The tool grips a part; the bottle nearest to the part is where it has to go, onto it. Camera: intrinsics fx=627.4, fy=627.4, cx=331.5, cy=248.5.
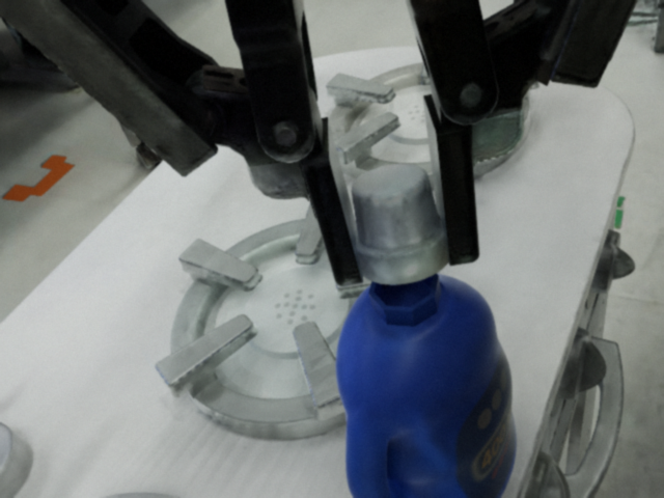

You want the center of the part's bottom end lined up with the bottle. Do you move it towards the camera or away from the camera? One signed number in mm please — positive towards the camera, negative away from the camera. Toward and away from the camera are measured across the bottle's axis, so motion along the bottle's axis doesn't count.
-1.1

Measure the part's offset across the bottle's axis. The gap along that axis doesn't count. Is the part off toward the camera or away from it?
toward

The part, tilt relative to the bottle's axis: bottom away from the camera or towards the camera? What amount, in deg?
Towards, 14 degrees

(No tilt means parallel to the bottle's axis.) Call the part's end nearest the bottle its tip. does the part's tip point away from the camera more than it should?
no

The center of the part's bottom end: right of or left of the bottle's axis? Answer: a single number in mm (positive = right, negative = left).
1.7

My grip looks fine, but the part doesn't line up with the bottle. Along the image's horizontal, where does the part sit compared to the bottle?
To the right of it.
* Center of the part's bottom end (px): (404, 259)
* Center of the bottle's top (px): (403, 283)
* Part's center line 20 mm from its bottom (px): (391, 191)
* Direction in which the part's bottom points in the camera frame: [0.23, 0.85, 0.48]
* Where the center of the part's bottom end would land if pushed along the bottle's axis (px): (410, 285)
